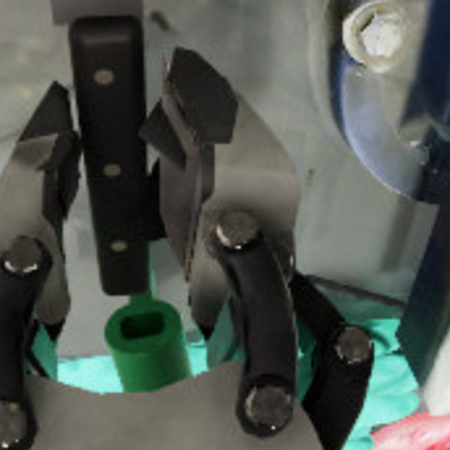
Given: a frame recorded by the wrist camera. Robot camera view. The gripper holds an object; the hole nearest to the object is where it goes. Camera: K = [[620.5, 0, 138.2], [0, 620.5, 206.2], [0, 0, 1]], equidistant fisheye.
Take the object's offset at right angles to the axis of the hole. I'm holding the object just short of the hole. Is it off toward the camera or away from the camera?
It's off toward the camera.
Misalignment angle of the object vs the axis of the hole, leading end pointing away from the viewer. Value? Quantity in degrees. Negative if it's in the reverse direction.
+17
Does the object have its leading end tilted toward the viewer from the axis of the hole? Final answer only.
no
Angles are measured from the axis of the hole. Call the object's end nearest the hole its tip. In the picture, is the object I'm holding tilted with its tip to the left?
Yes
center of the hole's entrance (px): (142, 325)
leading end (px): (126, 285)
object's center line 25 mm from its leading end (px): (122, 240)
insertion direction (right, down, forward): [0.20, 0.82, 0.54]
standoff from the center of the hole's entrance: 28.2 mm
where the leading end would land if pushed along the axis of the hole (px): (142, 341)
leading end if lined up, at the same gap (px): (126, 269)
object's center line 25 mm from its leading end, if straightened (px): (109, 227)
